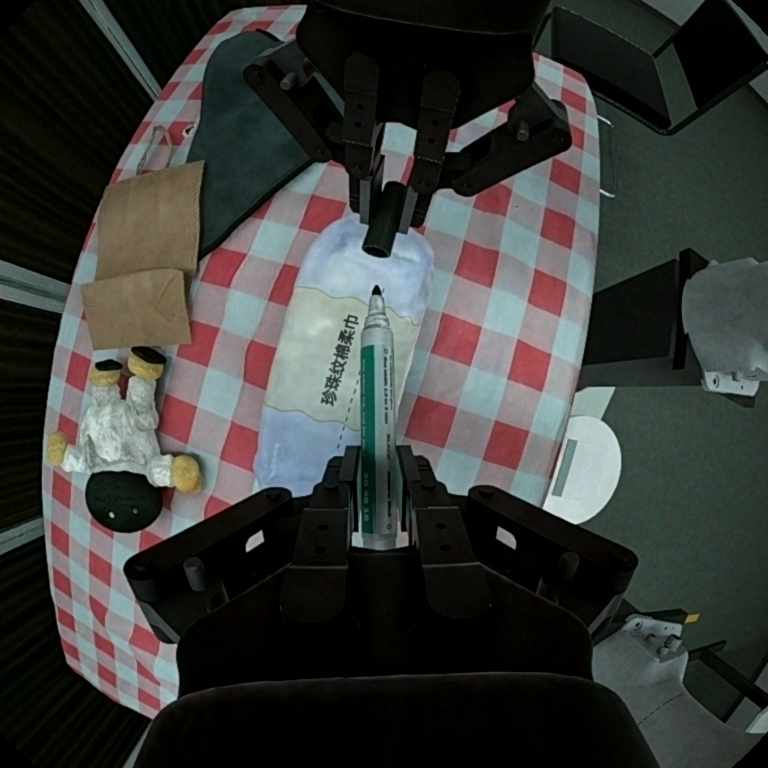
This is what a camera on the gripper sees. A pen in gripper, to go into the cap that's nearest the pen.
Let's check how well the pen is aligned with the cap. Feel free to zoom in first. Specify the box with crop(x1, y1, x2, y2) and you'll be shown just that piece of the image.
crop(340, 220, 460, 340)
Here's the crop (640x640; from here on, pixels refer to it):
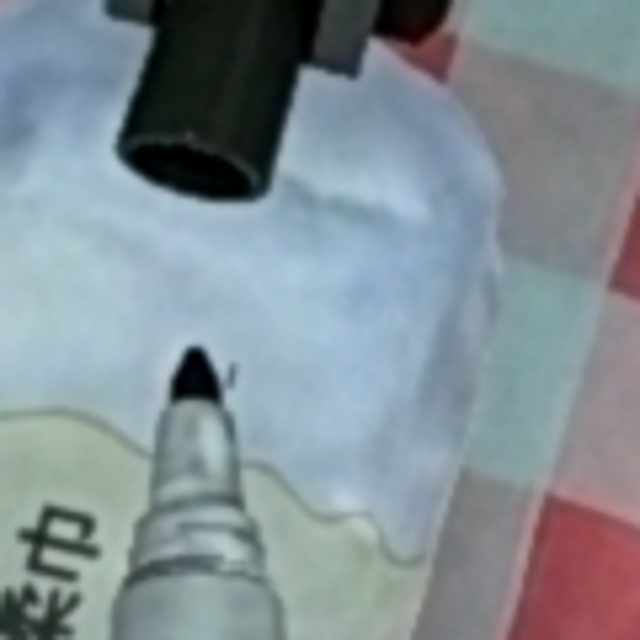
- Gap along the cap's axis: 20 mm
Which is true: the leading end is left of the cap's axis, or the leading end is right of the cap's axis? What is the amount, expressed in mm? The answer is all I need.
5 mm right
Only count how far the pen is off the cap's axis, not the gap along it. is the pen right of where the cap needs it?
yes
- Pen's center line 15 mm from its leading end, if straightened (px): (152, 495)
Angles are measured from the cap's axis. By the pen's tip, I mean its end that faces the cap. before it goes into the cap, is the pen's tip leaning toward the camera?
no
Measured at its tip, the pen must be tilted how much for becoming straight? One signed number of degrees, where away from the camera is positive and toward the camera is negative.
-16°
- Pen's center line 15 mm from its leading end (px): (196, 488)
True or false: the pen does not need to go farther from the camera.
False
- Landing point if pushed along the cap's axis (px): (248, 167)
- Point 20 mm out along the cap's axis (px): (136, 351)
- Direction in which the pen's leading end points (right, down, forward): [-0.02, -0.97, 0.25]
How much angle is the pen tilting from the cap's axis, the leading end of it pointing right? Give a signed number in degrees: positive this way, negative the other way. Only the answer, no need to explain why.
-14
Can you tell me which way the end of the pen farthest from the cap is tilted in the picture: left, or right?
Right
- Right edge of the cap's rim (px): (252, 188)
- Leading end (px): (195, 348)
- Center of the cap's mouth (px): (191, 170)
